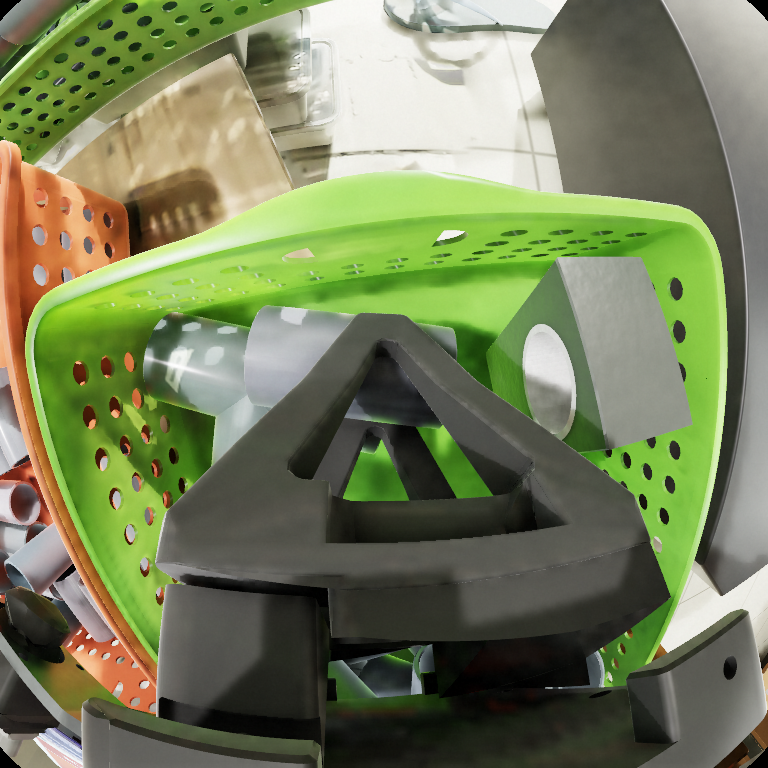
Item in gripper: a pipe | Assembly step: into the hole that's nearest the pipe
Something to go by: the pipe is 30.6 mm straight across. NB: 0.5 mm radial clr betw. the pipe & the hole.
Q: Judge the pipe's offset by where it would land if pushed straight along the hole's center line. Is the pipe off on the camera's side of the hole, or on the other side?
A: the other side

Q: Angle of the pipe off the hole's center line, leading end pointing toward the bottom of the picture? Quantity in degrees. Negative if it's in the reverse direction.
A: 15

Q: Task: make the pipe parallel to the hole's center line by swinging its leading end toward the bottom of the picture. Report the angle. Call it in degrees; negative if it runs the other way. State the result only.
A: -15

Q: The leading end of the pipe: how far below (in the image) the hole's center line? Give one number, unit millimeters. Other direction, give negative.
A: -6.0

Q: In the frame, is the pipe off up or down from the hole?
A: up

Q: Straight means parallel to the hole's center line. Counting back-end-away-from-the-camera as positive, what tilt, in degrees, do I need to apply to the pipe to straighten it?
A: 2 degrees

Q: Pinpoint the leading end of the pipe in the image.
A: (444,378)

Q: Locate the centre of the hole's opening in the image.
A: (545,383)

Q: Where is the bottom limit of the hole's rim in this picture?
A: (552,433)

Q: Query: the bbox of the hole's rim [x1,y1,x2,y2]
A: [525, 332, 571, 433]

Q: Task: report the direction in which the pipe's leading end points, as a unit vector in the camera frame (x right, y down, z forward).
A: [0.99, 0.13, 0.03]

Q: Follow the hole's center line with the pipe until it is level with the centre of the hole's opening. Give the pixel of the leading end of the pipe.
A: (537,365)

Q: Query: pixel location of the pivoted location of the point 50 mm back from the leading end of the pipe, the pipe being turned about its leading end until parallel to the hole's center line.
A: (281,401)
